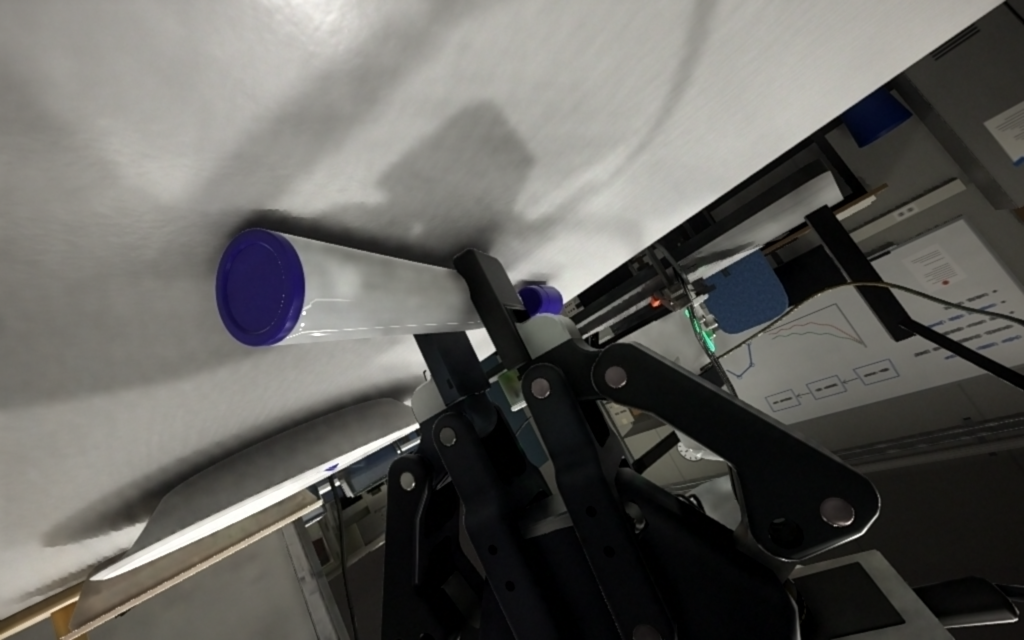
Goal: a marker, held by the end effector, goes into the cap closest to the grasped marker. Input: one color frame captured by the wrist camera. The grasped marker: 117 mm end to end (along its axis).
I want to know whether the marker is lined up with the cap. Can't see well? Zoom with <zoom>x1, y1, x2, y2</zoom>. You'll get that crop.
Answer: <zoom>470, 250, 570, 350</zoom>
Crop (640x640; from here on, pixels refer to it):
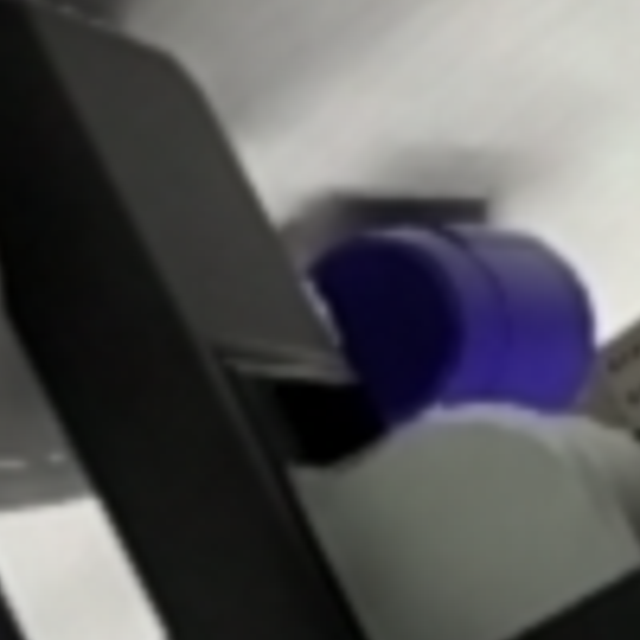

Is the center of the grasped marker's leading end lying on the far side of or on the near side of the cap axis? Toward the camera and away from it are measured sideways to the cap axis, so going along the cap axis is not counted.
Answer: near side

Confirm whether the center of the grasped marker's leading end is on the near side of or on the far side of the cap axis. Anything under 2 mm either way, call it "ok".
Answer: near side

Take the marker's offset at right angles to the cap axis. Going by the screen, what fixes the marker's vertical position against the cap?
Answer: Bring it higher

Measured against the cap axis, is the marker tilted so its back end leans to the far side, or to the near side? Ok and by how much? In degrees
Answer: Unclear from this view: somewhere between 23° to the near side and 15° to the far side. I'd look again from closer, or from another side.

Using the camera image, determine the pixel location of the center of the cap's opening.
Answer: [373, 331]

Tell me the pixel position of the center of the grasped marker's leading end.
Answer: [330, 360]

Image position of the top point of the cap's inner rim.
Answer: [375, 247]

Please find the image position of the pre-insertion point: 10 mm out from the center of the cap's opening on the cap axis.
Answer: [322, 329]

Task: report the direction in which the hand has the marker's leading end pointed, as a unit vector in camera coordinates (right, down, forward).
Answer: [0.38, -0.01, 0.92]

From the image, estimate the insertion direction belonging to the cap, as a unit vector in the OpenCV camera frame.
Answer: [0.40, -0.03, 0.92]

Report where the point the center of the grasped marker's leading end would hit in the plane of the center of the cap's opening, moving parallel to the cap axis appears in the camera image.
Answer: [406, 361]

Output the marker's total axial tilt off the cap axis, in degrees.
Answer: 1°
